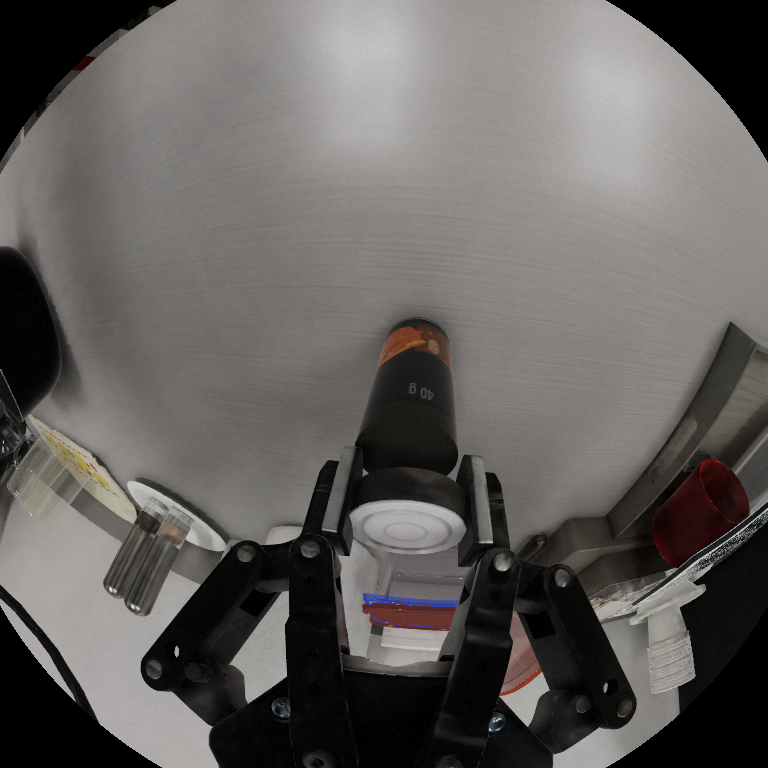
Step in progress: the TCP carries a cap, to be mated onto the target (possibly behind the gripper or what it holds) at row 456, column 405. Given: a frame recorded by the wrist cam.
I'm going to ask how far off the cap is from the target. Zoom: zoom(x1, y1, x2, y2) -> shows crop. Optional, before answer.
zoom(320, 390, 520, 590)
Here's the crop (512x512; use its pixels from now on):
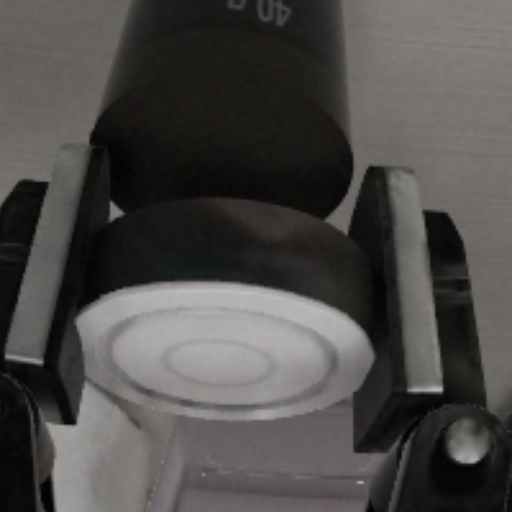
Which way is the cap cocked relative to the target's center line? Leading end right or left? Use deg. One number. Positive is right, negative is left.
-0.9
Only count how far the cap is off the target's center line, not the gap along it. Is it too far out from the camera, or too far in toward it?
Too far out from the camera, 4 mm.
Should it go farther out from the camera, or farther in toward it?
Farther in toward the camera, 4 mm.
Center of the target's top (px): (219,171)
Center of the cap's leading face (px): (226,284)
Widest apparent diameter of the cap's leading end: 290 px
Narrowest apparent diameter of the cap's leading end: 148 px
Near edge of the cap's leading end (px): (237,198)
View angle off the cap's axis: 59.2°
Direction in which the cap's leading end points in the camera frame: [0.12, -0.60, 0.79]
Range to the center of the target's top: 11.9 cm
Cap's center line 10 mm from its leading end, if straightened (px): (219,346)
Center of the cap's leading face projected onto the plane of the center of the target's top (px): (236,188)
